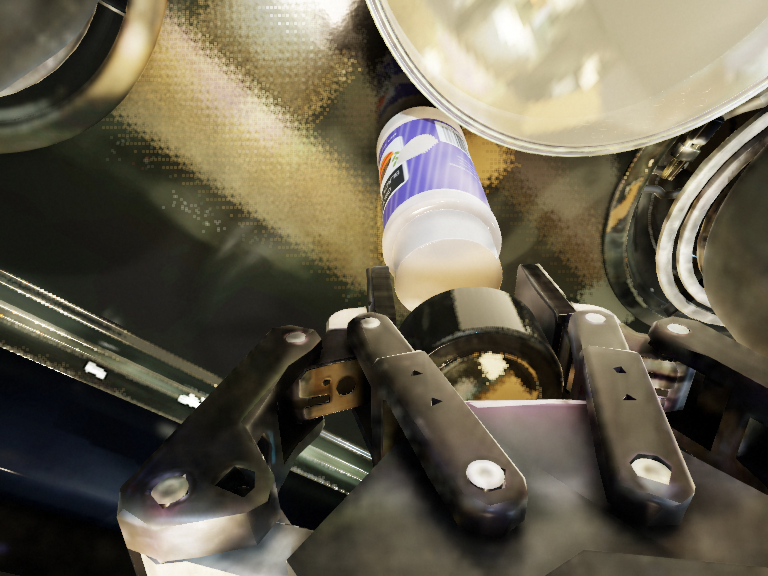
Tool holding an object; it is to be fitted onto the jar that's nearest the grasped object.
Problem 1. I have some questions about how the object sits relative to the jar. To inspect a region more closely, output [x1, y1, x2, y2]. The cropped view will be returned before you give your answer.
[280, 180, 610, 510]
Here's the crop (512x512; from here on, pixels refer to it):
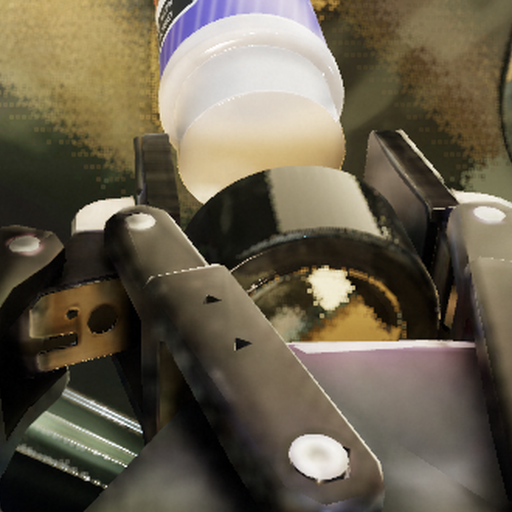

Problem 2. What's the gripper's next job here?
Tilt the object's back end 3 degrees to the left and 11 degrees away from the viewer, pivoting on its leading end. Shift the object 1.4 mm to the left and 2.2 mm away from the viewer. Then slide it straight on.

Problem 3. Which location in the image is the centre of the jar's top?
[261, 159]

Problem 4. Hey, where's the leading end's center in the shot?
[289, 263]

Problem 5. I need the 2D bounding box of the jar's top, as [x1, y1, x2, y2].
[177, 91, 345, 218]

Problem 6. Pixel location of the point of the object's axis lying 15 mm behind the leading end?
[305, 316]

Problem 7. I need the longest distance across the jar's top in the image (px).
169

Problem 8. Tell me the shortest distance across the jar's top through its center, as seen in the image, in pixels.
125

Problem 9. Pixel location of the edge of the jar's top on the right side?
[346, 142]

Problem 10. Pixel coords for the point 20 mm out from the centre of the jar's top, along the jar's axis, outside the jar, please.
[274, 223]

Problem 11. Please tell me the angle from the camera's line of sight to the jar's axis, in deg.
42

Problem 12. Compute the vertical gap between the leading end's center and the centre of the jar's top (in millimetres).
33.2

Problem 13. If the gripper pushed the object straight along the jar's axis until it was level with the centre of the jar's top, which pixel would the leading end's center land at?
[266, 151]

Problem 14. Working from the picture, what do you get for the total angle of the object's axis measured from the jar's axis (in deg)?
12
